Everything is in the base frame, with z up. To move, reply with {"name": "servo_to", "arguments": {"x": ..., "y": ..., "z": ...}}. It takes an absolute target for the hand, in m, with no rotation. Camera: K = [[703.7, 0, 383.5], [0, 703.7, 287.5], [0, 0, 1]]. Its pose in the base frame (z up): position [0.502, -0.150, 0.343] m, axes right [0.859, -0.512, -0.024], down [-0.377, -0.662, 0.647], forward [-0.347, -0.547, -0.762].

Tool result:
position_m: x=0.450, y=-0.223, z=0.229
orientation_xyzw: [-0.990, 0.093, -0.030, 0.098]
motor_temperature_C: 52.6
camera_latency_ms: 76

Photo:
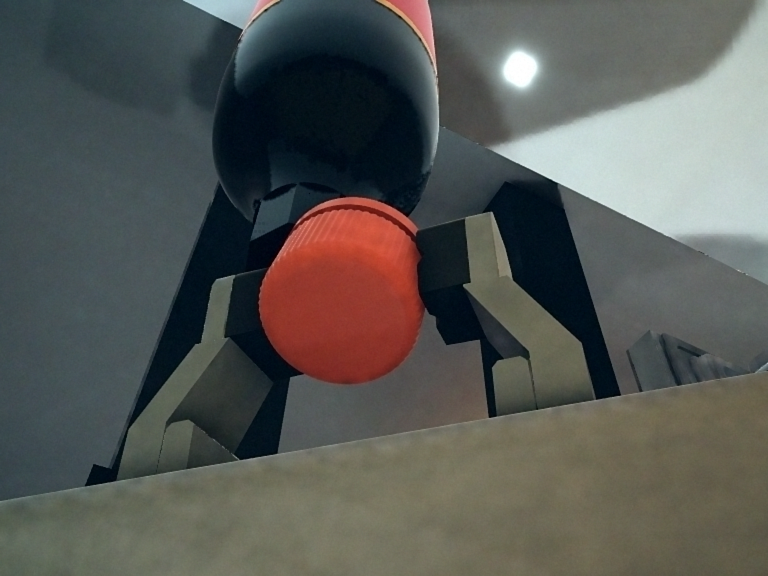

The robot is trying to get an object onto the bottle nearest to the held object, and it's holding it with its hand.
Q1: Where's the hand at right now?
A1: x=0.450, y=-0.223, z=0.229
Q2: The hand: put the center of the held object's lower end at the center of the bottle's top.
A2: {"name": "servo_to", "arguments": {"x": 0.437, "y": -0.221, "z": 0.224}}
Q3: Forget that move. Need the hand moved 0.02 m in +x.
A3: {"name": "servo_to", "arguments": {"x": 0.470, "y": -0.223, "z": 0.229}}
